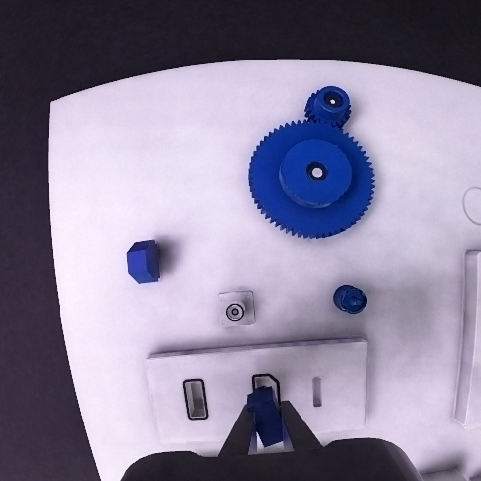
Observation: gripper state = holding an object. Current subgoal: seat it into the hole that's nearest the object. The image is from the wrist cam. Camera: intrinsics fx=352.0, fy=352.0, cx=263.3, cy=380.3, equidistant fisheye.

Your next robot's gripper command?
Move the object 0.9 mm towards the camera. Then guide it straight in.
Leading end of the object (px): [266, 400]
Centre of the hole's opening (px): [266, 394]
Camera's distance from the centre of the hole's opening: 18.3 cm
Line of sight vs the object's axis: 23 degrees
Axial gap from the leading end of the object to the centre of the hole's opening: 6.8 mm
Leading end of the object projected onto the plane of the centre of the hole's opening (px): [265, 395]
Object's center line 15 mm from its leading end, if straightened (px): [267, 412]
